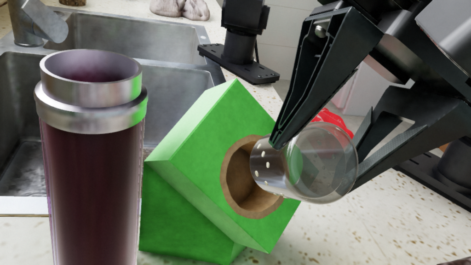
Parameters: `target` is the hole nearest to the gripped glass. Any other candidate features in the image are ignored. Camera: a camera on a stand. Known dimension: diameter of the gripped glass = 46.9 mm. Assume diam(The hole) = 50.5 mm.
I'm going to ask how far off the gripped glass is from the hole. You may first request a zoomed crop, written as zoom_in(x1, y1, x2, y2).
zoom_in(200, 50, 410, 260)
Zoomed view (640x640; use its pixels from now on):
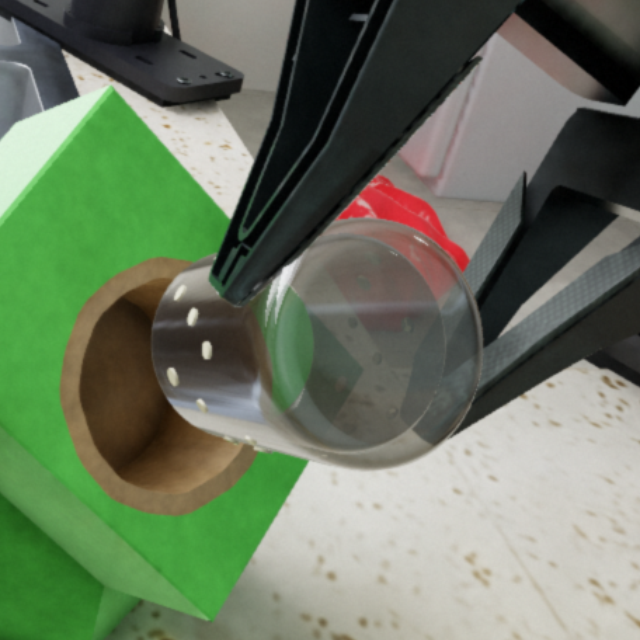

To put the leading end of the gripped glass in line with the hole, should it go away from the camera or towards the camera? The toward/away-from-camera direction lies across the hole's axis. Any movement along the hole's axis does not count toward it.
Towards

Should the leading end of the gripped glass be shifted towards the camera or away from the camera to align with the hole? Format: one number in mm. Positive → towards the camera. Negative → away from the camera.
10.2

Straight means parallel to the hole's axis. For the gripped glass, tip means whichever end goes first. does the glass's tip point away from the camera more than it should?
yes

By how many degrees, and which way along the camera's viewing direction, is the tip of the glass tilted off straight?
13° away from the camera

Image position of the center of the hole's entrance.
[172, 385]

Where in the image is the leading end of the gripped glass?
[235, 344]

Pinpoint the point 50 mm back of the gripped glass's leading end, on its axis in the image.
[347, 342]

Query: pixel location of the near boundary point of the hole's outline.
[79, 385]

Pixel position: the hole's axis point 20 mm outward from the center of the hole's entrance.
[224, 387]

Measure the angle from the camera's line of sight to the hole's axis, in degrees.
34 degrees

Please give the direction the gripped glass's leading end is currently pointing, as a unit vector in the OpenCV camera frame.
[-0.32, 0.08, 0.94]

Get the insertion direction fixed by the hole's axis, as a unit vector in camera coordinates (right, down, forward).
[-0.52, 0.08, 0.85]

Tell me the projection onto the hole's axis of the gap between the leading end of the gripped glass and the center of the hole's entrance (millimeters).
10.5 mm

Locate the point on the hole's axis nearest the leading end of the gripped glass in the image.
[199, 386]

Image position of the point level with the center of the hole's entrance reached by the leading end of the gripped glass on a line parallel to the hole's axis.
[208, 344]

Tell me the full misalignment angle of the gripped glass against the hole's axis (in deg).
13 degrees
